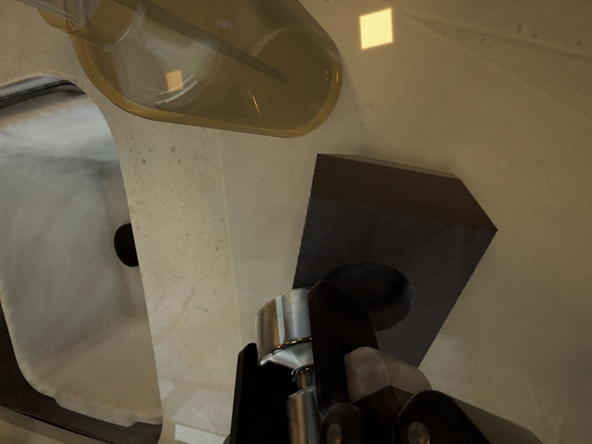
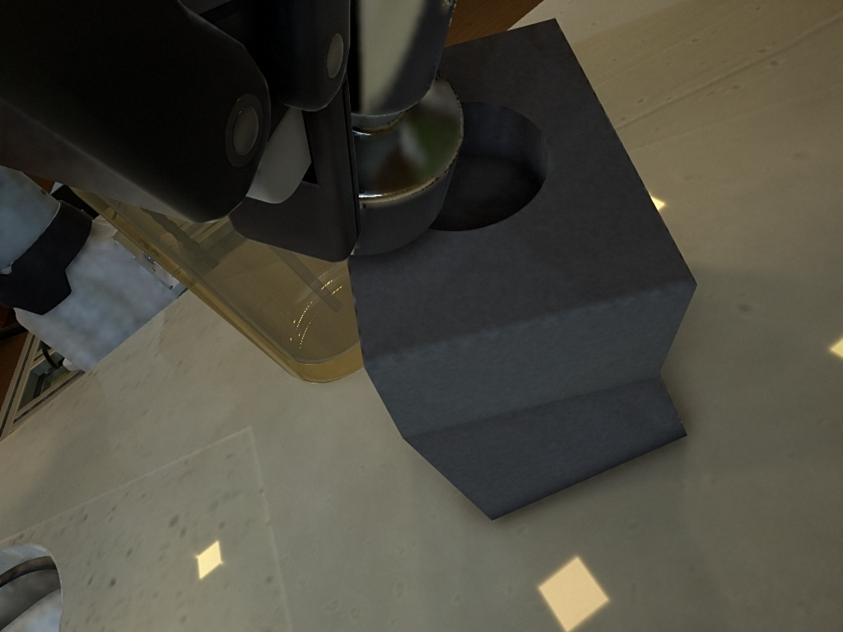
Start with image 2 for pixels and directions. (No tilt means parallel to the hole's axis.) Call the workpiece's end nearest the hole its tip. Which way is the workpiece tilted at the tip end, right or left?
Left
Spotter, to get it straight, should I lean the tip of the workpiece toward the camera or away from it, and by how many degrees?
Toward the camera, 10.5°
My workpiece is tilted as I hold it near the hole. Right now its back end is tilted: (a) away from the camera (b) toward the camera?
b
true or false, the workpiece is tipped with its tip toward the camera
false
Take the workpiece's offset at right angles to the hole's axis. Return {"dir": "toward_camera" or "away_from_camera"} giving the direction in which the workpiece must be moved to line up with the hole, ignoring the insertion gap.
{"dir": "away_from_camera"}
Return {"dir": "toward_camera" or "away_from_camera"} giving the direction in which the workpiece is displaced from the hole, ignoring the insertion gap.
{"dir": "toward_camera"}
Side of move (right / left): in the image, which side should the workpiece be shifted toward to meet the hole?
Right
